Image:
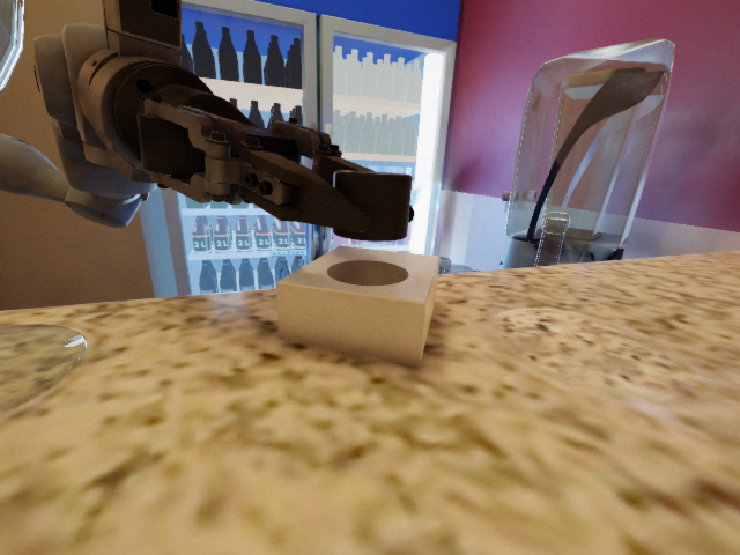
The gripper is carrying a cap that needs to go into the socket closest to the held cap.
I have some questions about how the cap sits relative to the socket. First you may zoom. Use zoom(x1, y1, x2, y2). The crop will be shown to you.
zoom(280, 170, 460, 350)
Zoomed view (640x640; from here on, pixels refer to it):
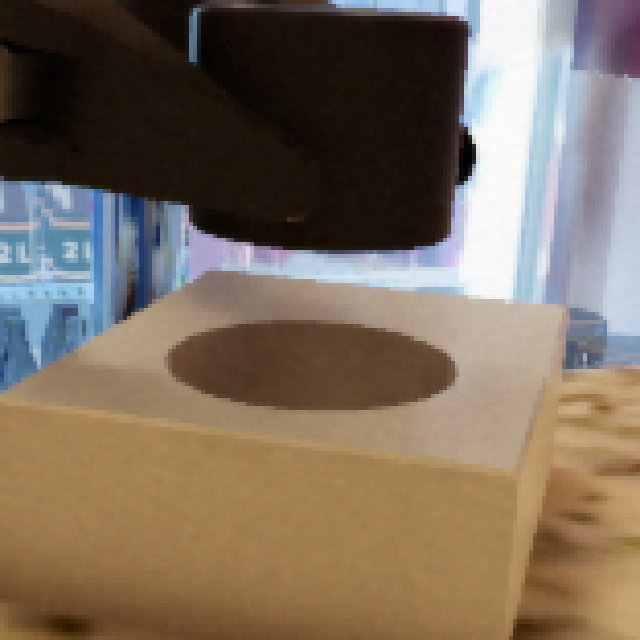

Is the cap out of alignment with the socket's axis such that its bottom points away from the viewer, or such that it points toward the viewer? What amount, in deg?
Away, 1°

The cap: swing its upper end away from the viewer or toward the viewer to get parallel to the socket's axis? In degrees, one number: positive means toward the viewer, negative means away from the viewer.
-1

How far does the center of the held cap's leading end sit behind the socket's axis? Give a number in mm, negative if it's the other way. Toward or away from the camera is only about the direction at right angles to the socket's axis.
0
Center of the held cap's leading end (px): (320, 222)
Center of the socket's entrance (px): (312, 360)
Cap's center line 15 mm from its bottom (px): (327, 92)
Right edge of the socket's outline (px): (458, 366)
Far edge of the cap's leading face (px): (321, 198)
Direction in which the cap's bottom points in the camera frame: [-0.05, 0.94, 0.33]
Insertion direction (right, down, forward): [-0.04, 0.95, 0.32]
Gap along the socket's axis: 17 mm
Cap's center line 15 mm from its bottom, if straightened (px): (325, 92)
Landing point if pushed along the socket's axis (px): (314, 359)
